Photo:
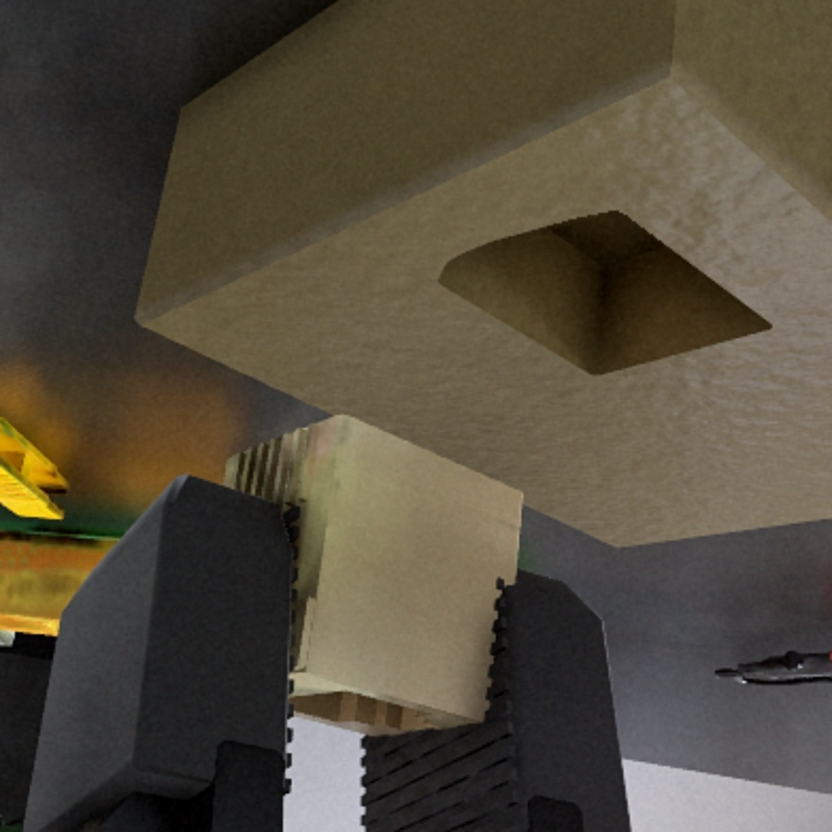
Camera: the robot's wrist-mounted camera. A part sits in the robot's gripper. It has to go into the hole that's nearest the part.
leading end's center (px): (371, 475)
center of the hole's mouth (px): (597, 299)
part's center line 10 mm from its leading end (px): (352, 618)
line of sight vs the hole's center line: 61°
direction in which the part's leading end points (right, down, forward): [0.12, -0.93, 0.34]
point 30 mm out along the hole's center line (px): (557, 750)
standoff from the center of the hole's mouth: 12.9 mm
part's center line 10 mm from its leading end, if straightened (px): (350, 619)
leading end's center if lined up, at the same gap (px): (581, 480)

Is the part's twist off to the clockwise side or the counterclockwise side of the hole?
counterclockwise

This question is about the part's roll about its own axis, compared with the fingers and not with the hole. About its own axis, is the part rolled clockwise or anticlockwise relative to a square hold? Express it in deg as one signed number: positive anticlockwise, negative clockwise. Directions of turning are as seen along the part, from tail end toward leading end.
-9

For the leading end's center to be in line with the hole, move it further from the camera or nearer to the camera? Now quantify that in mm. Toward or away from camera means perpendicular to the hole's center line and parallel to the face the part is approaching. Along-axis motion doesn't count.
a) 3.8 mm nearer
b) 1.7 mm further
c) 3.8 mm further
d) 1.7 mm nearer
a

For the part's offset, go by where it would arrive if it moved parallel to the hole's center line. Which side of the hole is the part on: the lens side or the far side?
the far side

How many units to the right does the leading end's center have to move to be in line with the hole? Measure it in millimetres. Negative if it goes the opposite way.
13.7

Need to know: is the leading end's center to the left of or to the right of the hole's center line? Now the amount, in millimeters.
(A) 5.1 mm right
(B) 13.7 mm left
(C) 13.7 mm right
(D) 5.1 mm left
B
